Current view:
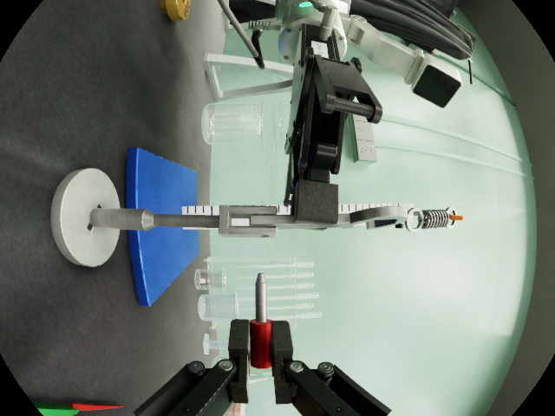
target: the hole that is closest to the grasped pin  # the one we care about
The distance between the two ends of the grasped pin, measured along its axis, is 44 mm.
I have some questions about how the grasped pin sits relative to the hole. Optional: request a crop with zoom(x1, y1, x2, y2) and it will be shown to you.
zoom(200, 200, 350, 350)
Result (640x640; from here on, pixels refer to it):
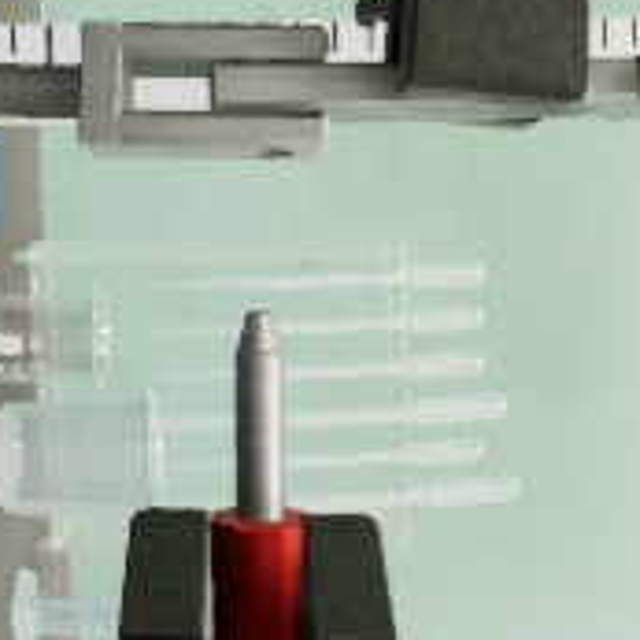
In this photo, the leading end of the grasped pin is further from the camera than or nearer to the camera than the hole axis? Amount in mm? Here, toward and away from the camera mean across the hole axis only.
Can't tell exactly from this view: probably between 8.0 mm nearer and 4.0 mm further. A closer look or another angle would help.
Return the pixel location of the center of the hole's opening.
[261, 152]
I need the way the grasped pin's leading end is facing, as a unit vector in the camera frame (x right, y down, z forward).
[0.00, -0.97, 0.25]
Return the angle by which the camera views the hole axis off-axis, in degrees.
82 degrees
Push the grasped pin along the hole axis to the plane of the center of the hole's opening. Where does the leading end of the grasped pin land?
[259, 148]
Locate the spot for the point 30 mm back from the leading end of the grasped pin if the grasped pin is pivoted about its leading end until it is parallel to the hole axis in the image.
[263, 590]
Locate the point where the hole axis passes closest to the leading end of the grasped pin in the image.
[261, 310]
